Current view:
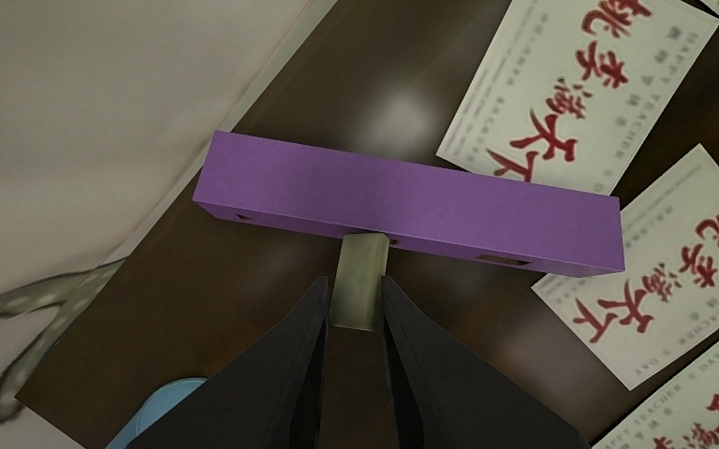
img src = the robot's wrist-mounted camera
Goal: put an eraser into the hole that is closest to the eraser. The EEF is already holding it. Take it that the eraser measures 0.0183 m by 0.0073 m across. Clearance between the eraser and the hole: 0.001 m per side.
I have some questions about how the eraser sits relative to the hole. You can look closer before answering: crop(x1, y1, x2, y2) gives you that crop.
crop(270, 190, 470, 390)
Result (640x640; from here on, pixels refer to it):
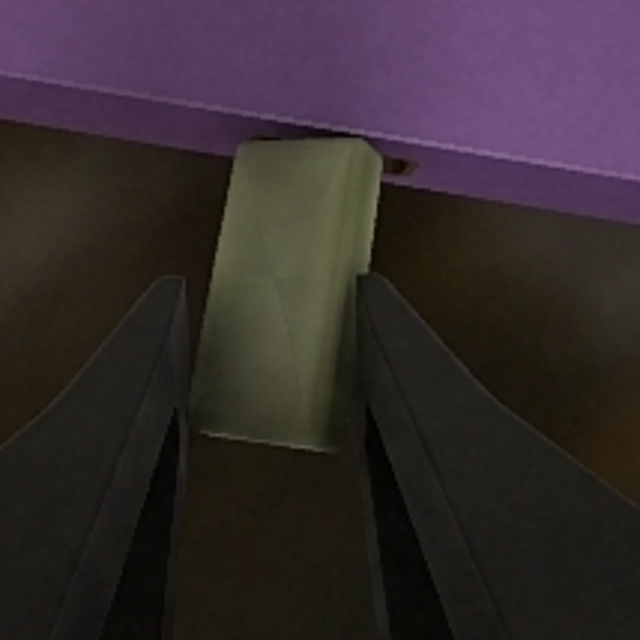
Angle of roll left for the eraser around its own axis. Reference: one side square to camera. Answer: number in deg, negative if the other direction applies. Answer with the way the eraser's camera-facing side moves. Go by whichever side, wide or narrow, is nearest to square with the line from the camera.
29
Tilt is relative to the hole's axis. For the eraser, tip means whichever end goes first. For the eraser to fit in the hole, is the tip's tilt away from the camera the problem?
Yes
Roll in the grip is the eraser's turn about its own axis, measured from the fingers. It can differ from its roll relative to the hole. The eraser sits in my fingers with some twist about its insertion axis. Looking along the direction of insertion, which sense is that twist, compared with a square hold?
Counterclockwise
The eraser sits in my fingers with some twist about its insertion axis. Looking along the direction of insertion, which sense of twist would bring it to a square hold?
Clockwise
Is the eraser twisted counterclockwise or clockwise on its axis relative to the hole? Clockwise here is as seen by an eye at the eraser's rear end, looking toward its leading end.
counterclockwise
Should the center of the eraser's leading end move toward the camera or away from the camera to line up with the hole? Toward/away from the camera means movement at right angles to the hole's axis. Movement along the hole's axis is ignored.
away
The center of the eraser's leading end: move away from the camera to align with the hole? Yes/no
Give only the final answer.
yes
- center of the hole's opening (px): (332, 156)
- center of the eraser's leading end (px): (309, 147)
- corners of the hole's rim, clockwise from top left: (260, 136), (411, 161), (400, 176), (258, 152)
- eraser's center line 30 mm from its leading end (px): (270, 387)
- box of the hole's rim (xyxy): [258, 136, 411, 176]
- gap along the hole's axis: 1.4 mm
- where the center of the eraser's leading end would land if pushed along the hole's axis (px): (311, 136)
